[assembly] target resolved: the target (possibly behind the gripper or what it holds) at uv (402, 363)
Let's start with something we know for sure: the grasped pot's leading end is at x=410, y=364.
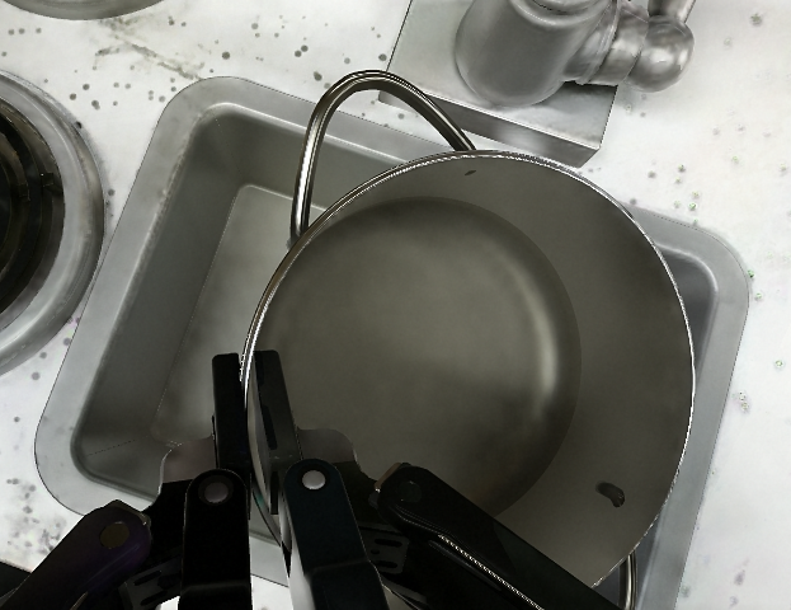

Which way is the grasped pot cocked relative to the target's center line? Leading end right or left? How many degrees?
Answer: left, 11.4 degrees

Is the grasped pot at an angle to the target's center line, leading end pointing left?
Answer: yes

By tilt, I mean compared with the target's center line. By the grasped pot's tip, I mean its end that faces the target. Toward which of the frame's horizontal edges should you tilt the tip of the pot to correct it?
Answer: Toward the bottom edge

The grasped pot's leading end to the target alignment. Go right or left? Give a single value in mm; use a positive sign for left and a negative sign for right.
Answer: 0.6
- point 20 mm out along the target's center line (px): x=409, y=362
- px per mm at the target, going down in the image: 2.5

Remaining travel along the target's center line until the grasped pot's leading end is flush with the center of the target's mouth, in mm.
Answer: Hard to tell from nearly end-on: probably 12 to 37 mm. A side view would settle it.
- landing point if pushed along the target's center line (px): x=403, y=365
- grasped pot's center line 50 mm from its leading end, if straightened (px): x=435, y=359
